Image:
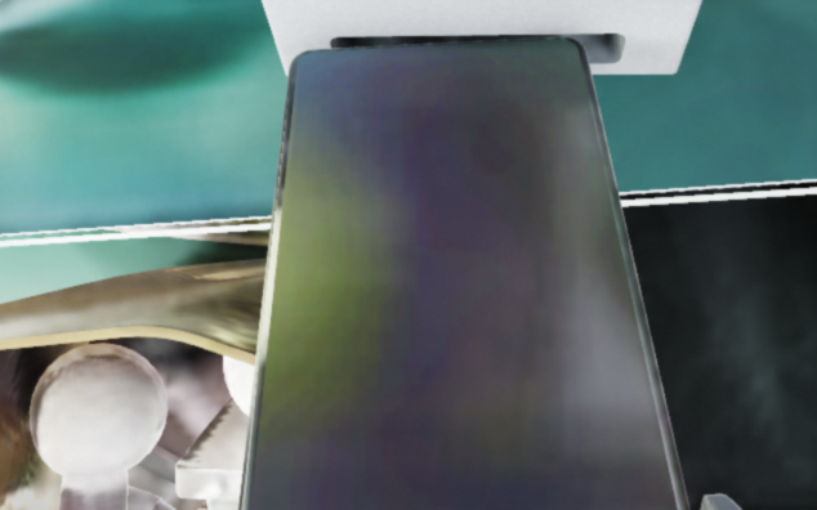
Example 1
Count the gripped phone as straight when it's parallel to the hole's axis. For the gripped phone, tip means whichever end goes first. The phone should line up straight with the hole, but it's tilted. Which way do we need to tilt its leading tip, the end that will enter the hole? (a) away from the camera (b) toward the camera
b

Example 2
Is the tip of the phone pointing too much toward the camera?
No

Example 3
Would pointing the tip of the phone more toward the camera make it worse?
No

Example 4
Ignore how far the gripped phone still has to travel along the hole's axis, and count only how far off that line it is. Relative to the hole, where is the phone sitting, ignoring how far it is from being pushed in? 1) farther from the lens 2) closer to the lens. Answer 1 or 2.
2

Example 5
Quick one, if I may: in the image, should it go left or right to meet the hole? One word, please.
right

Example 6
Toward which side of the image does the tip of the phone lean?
Left
